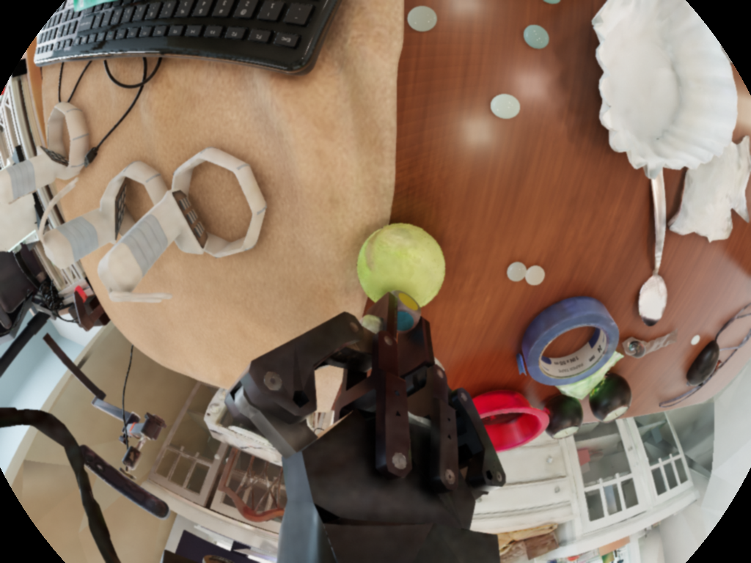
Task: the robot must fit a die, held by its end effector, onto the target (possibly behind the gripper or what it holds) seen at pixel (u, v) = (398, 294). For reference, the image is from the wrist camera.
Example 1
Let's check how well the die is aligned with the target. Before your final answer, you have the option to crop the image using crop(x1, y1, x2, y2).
crop(330, 250, 430, 350)
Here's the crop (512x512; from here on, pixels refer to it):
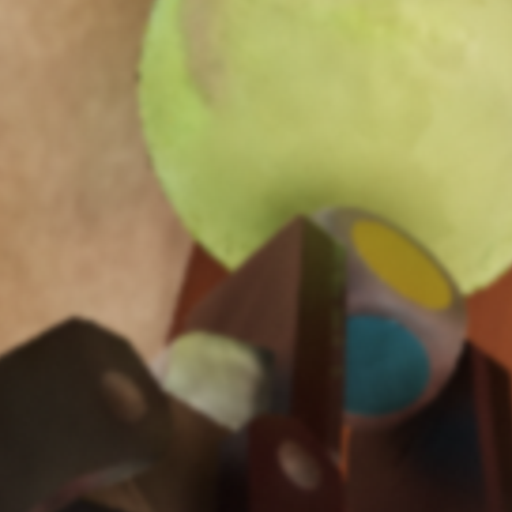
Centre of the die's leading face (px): (350, 274)
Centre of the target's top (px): (350, 229)
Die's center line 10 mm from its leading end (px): (353, 320)
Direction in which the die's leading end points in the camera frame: [0.02, -0.50, 0.87]
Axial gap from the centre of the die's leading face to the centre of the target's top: 3.1 mm
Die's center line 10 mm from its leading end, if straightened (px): (345, 326)
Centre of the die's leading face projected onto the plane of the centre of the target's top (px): (351, 258)

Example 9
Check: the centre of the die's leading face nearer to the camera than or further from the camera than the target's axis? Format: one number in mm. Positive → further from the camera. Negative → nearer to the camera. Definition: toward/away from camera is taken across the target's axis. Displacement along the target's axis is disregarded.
4.7

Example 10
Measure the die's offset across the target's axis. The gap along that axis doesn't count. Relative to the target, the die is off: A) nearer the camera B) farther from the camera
B

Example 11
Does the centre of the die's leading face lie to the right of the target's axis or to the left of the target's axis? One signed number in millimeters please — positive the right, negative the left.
0.5

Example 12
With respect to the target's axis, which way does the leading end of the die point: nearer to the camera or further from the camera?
Further

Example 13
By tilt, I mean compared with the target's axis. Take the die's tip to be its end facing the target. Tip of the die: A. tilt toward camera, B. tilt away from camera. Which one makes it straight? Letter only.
A
